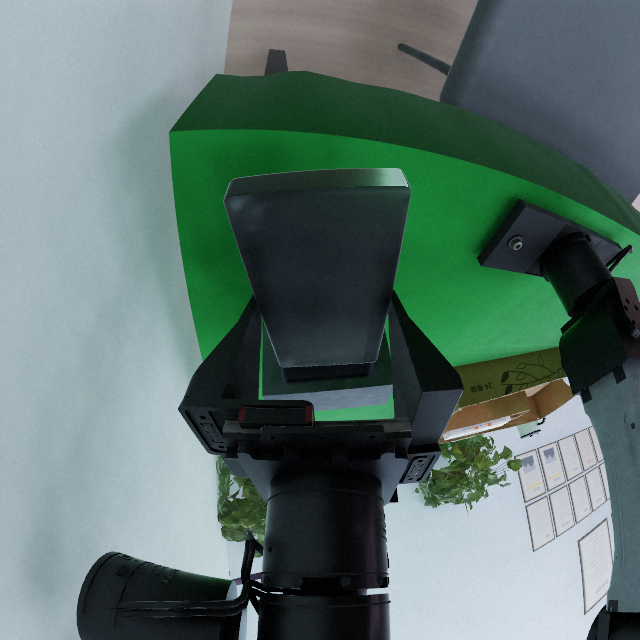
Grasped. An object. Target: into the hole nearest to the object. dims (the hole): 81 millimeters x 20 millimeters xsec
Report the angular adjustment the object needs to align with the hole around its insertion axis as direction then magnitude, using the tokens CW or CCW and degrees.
CCW 2
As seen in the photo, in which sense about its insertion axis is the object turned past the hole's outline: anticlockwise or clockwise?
clockwise
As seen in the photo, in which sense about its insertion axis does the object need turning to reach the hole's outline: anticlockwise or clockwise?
anticlockwise
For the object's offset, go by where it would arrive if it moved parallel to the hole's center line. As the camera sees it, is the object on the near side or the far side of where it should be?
the far side
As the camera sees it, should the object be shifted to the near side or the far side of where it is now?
the near side
